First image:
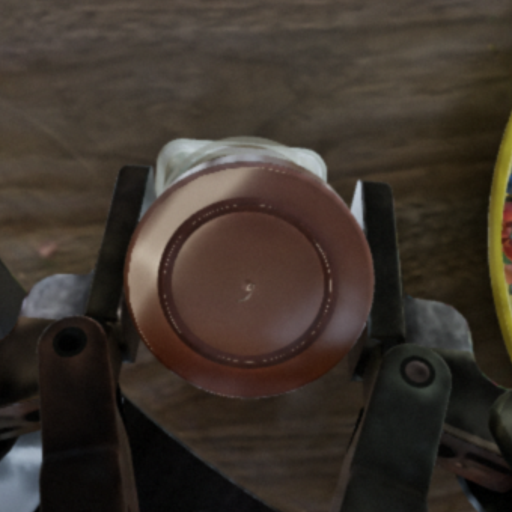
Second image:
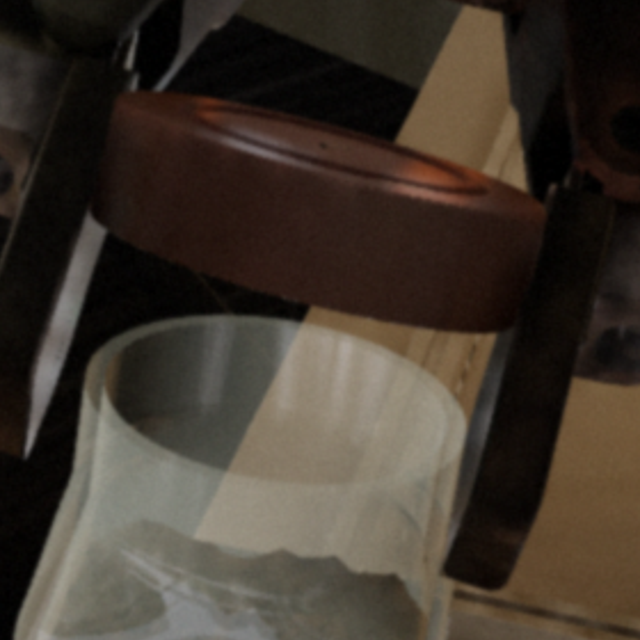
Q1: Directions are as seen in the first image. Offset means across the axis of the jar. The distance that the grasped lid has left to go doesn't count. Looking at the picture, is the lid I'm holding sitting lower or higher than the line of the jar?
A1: lower
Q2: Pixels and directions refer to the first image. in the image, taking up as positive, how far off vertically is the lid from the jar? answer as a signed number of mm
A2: -7.9 mm
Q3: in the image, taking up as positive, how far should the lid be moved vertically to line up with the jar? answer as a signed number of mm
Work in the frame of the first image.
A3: +7.9 mm
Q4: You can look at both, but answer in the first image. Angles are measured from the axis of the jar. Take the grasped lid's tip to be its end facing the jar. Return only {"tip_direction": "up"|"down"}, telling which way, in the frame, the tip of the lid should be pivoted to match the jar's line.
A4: {"tip_direction": "down"}
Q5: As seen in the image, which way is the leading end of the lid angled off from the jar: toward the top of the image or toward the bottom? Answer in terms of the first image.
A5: top
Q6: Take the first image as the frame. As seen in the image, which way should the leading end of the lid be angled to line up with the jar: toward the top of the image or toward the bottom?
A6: bottom
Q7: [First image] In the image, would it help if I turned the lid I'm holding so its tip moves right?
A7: No
